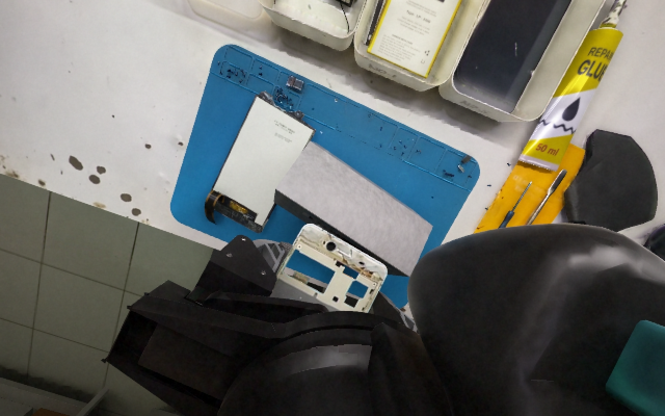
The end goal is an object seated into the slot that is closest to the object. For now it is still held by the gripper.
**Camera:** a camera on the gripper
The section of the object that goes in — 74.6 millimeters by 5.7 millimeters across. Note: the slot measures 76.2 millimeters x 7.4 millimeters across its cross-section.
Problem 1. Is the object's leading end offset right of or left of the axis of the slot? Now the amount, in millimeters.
Right, 1.9 mm

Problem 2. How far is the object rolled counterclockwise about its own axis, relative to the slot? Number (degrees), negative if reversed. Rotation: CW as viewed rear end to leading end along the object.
1

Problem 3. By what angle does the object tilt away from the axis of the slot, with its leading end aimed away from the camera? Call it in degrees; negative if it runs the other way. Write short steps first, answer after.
If it were straight, the object would be seen about 77° from end-on
It's seen about 86° from end-on
Its rear end leans 86 - 77 = 9° away from the camera, so its leading end points towards the camera
Final answer: -9
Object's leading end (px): (349, 244)
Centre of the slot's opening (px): (347, 241)
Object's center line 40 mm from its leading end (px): (323, 292)
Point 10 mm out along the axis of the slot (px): (341, 252)
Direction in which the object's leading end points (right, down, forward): [0.49, -0.86, 0.16]
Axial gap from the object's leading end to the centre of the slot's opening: 4.8 mm
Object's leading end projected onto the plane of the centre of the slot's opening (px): (352, 239)
